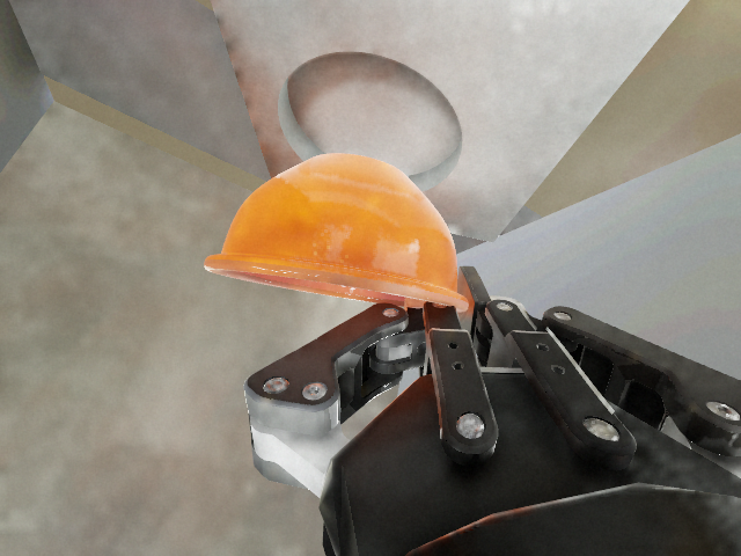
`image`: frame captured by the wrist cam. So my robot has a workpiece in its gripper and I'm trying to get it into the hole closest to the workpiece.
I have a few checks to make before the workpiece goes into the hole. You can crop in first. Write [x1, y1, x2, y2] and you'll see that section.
[180, 0, 570, 390]
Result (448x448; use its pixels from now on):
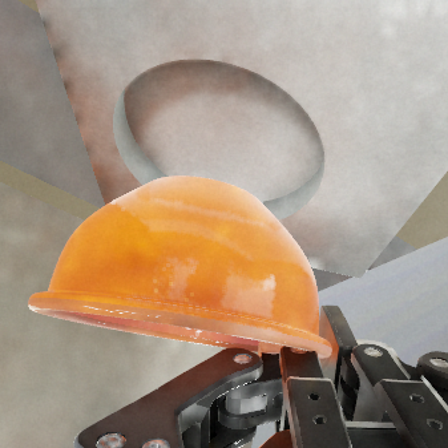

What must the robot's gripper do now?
Swing the workpiece's back end 7 deg to the left and 15 deg nearer to the camera, pivoting on its leading end. Move the workpiece 10.9 mm nearer to the camera. Then slide it straight in.
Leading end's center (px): (205, 203)
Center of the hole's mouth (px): (216, 161)
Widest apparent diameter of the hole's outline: 219 px
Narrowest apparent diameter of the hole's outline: 156 px
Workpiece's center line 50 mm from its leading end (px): (184, 328)
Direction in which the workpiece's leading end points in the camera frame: [0.15, -0.98, 0.10]
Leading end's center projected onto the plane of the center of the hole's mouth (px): (211, 179)
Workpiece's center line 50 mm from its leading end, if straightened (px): (171, 318)
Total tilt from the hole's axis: 16 deg
